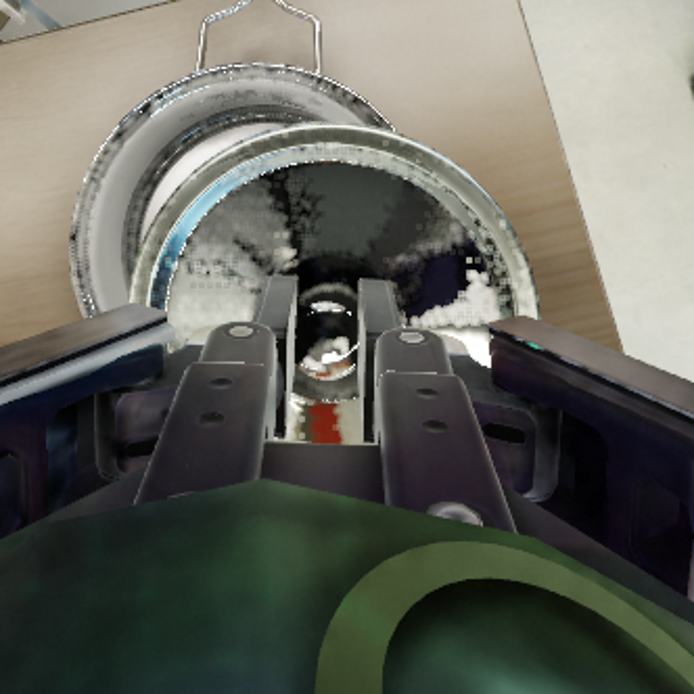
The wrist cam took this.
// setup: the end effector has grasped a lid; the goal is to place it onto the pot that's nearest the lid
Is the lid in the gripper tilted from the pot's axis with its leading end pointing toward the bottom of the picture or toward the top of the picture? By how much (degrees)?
16° up
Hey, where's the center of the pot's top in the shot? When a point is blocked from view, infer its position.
(249, 240)
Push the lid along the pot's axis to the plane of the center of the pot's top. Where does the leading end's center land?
(331, 321)
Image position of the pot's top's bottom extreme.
(246, 436)
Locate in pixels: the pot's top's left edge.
(67, 240)
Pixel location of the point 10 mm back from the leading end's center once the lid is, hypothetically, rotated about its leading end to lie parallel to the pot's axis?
(327, 326)
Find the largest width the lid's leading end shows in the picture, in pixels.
351
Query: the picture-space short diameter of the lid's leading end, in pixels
335
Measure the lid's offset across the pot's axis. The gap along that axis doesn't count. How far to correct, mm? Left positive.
21.9 mm
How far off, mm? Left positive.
-21.9 mm
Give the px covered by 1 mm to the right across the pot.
3.7
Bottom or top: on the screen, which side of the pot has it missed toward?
bottom
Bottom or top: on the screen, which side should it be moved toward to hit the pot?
top
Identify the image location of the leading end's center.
(329, 324)
